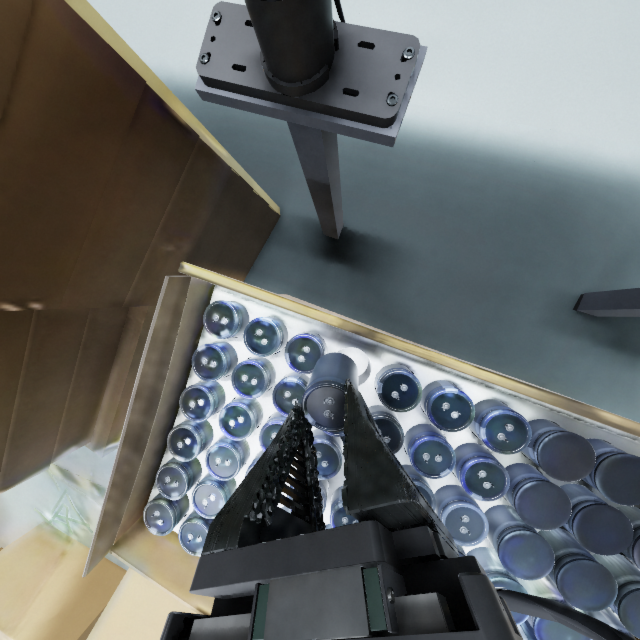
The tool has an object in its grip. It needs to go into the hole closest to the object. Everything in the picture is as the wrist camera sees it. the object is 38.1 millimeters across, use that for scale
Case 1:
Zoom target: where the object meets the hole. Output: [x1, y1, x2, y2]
[290, 310, 410, 430]
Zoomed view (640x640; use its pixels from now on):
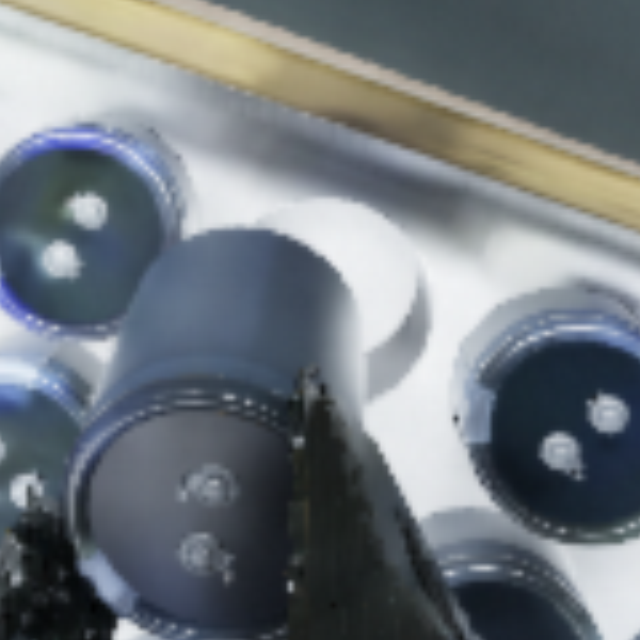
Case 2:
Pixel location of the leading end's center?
(245, 331)
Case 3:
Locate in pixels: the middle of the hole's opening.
(325, 304)
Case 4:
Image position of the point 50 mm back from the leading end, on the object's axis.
(207, 527)
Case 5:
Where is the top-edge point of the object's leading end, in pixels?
(243, 222)
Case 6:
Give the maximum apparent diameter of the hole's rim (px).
216 px
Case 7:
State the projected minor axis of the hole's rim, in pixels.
207 px
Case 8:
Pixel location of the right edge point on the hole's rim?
(434, 308)
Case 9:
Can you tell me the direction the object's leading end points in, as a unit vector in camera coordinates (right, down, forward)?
[0.17, -0.25, 0.95]
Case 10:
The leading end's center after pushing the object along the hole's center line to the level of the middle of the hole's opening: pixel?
(255, 293)
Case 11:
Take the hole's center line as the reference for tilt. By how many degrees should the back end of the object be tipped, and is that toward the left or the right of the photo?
2°, toward the right.
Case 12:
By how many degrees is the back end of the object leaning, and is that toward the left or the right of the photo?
2°, toward the left.
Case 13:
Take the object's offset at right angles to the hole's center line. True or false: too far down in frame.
False
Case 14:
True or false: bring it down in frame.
True
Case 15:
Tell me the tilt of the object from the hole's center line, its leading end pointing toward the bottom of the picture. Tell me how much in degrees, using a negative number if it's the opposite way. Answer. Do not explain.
-13
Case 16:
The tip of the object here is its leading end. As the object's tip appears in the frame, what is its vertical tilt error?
Tip tilted up
